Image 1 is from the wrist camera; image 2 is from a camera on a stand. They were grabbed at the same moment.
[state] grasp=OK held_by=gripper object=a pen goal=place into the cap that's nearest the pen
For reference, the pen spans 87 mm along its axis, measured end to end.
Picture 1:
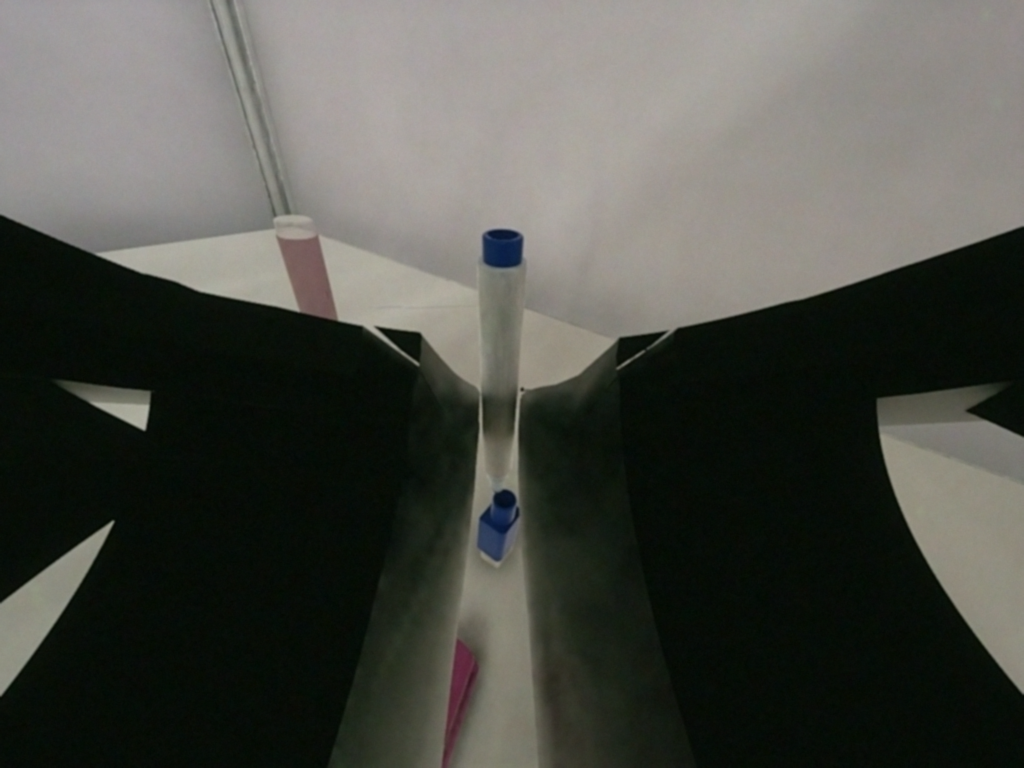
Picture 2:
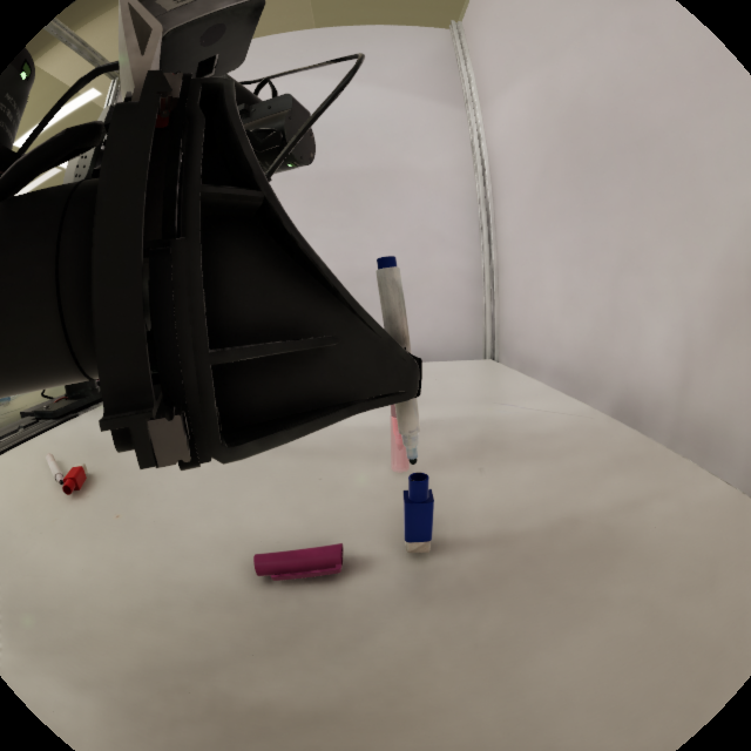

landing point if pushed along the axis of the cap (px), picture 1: [496, 499]
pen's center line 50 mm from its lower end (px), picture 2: [399, 350]
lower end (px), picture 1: [497, 490]
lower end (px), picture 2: [413, 464]
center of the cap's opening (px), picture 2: [418, 476]
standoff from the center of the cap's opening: 5 mm
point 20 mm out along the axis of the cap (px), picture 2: [418, 434]
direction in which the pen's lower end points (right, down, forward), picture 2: [0.14, 0.97, 0.19]
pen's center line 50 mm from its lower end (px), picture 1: [499, 386]
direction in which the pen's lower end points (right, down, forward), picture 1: [-0.04, 0.74, 0.67]

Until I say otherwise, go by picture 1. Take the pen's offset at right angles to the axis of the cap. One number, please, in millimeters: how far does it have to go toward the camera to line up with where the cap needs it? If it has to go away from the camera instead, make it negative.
-1 mm
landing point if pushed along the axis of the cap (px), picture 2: [413, 474]

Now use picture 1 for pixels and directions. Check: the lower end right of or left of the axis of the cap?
left

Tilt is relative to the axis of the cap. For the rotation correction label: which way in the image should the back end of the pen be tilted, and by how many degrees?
Right, 3.2°
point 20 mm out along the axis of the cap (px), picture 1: [510, 464]
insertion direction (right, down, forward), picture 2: [0.04, 0.98, 0.21]

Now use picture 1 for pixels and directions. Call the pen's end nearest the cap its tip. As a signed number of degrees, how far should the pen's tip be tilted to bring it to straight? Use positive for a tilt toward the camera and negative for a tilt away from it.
+4.7°
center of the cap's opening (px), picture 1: [504, 499]

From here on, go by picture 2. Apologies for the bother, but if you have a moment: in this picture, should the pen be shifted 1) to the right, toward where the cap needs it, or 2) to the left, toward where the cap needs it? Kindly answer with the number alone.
1

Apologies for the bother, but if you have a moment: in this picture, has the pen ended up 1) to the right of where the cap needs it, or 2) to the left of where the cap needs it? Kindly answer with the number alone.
2
